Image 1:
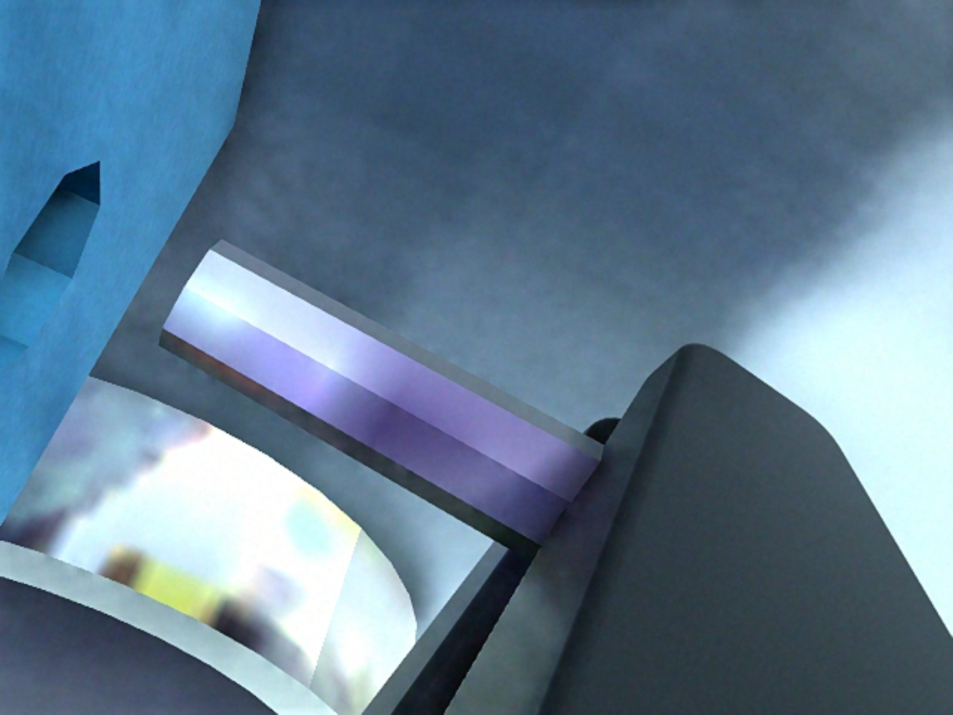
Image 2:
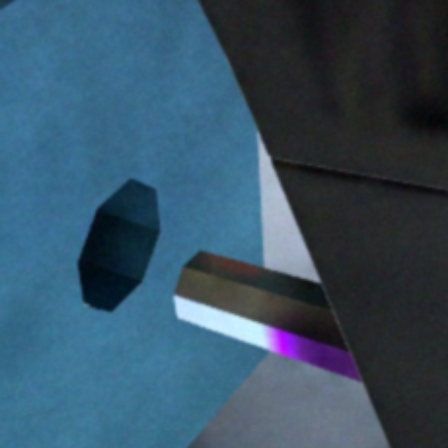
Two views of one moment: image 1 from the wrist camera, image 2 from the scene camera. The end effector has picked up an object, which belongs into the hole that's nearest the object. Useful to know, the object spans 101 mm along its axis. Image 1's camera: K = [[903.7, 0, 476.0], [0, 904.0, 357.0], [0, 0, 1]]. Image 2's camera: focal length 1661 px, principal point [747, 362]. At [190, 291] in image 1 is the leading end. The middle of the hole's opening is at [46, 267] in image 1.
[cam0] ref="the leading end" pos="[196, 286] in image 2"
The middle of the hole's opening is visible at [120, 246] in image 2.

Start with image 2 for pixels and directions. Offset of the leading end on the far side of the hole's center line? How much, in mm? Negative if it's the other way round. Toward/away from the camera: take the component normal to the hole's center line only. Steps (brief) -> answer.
Image 2: leading end at [196, 286], hole at [120, 246]
Image 1: leading end at [190, 291], hole at [46, 267]
Let g be the gap along the axis, d the offset away from image 2's camera, and s the offset downward in image 2
s ≈ 1.0 mm
In image 2 it looks 6.2 mm out along the axis: 0.88 g + 0.47 d = 6.2
In image 1 it looks -1.8 mm across the axis (down is positive): -0.93 d - 0.38 s = -1.8
Solving: g = 6.2 mm, d = 1.5 mm
Answer: +1.5
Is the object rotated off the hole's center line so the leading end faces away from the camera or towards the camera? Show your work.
Leading end at [196, 286]
10 mm back along its center line: [308, 321]
If it were straight, that would be at [311, 326]
The difference has a component of 3.9 px towards the camera
At about 4.92 px/mm, that's 3.9 / 4.92 = 0.8 mm
Its tail end leans asin(0.8 / 10) = 5° that way, so its leading end points away from the camera
Answer: Away
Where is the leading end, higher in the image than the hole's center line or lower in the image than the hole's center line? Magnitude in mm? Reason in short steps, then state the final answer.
Leading end at [196, 286], hole at [120, 246]
Gap along the axis ≈ 6.2 mm
Pushed straight in, it lands at [125, 261]
Its miss has a component of 12.9 px down in the image
Scale that way ≈ 12.75 px/mm
Offset = 12.9 / 12.75 = 1.0 mm
Answer: 1.0 mm lower
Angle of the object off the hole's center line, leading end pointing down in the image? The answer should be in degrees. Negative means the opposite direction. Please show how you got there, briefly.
Leading end at [196, 286]
10 mm back along its center line: [308, 321]
If it were straight, that would be at [311, 326]
The difference has a component of 3.8 px up in the image
At about 12.92 px/mm, that's 3.8 / 12.92 = 0.3 mm
Its tail end leans asin(0.3 / 10) = 2° that way, so its leading end points down in the image
Answer: +2
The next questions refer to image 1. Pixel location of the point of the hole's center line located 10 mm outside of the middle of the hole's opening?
[246, 357]
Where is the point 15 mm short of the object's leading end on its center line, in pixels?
[452, 438]
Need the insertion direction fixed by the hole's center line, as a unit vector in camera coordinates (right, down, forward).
[-0.89, -0.42, -0.20]
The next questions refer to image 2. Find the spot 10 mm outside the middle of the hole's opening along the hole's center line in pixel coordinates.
[235, 286]
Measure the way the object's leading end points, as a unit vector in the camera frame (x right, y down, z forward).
[-0.94, -0.28, 0.20]
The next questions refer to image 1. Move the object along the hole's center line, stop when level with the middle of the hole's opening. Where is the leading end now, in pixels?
[65, 234]
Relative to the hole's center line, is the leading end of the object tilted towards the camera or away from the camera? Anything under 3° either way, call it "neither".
neither
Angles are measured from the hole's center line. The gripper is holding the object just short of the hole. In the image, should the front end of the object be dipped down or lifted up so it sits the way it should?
down
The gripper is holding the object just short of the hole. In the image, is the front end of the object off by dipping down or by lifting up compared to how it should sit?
up
